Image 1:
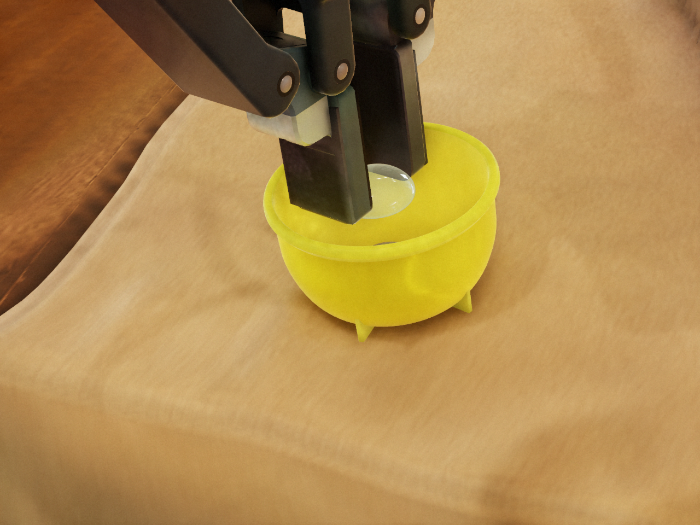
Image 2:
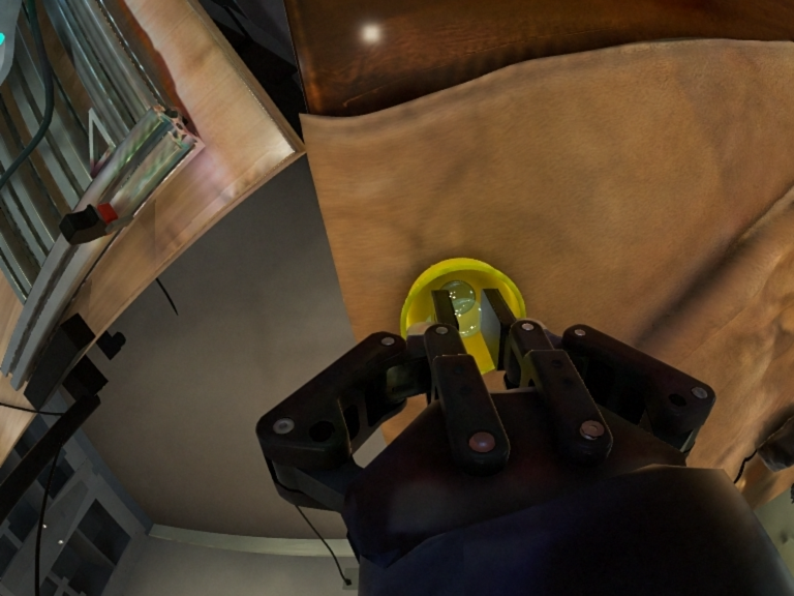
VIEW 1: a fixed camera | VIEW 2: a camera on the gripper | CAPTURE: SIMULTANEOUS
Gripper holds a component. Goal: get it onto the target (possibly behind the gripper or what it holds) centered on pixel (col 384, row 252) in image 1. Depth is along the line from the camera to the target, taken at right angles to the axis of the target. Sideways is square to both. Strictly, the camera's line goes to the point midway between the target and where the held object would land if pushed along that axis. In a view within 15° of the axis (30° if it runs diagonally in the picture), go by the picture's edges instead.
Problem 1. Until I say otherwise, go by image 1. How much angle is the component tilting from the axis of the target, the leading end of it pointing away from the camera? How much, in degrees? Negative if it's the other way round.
1

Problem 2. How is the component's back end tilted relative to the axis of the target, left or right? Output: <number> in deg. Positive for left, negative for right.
-3

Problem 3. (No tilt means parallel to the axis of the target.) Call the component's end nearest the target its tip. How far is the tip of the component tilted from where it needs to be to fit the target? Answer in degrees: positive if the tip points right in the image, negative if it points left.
-3°
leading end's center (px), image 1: [375, 200]
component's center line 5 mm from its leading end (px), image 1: [374, 184]
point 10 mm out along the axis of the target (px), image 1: [378, 220]
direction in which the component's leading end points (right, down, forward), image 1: [0.09, 0.81, 0.58]
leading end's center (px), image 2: [462, 315]
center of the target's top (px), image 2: [458, 302]
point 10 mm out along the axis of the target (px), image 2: [460, 310]
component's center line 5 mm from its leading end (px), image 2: [464, 320]
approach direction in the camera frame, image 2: [0.02, -0.38, 0.92]
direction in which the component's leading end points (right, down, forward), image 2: [-0.01, -0.43, 0.90]
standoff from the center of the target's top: 15.9 mm
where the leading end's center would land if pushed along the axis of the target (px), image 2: [458, 302]
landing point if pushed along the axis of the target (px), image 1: [384, 251]

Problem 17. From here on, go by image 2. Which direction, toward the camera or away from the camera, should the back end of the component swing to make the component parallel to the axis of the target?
toward

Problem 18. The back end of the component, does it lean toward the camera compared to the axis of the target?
no
